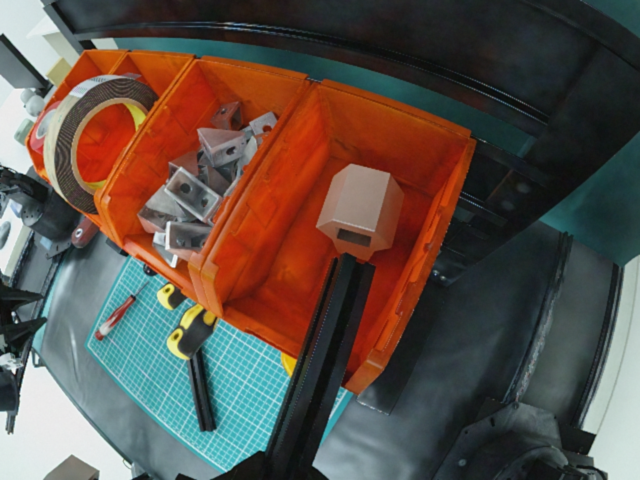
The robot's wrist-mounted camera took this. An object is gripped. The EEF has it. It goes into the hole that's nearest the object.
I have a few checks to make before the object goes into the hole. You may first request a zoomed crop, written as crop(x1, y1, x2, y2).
crop(220, 210, 410, 400)
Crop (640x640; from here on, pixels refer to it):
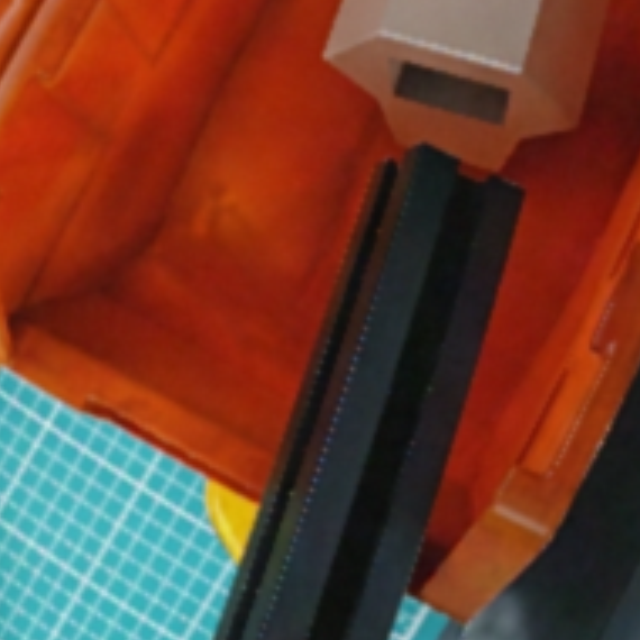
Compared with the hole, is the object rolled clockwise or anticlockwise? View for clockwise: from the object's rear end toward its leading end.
clockwise
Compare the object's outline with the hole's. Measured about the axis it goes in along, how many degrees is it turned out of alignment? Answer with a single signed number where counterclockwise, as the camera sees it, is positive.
-27 degrees
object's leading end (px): [448, 177]
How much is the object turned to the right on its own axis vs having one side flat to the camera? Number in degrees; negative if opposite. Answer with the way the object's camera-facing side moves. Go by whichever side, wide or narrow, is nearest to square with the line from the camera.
23
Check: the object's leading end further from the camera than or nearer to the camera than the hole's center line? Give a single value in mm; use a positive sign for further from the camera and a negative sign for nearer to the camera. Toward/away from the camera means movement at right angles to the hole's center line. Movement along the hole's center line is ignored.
-3
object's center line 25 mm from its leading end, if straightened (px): [403, 321]
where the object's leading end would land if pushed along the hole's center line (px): [472, 96]
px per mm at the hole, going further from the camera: 1.8
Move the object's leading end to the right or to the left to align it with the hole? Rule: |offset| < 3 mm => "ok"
left
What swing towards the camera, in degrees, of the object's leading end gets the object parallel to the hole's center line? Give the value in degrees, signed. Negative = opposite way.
6
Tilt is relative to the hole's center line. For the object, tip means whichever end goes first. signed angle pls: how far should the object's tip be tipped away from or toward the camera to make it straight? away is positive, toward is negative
-6°
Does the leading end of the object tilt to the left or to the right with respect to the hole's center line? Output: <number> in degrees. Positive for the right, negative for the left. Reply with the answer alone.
0
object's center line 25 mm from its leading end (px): [404, 319]
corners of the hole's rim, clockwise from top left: [386, 55], [511, 90], [503, 127], [392, 95]
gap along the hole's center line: 15 mm
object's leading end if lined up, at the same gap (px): [423, 173]
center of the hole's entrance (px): [448, 93]
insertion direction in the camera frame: [0.31, -0.91, 0.26]
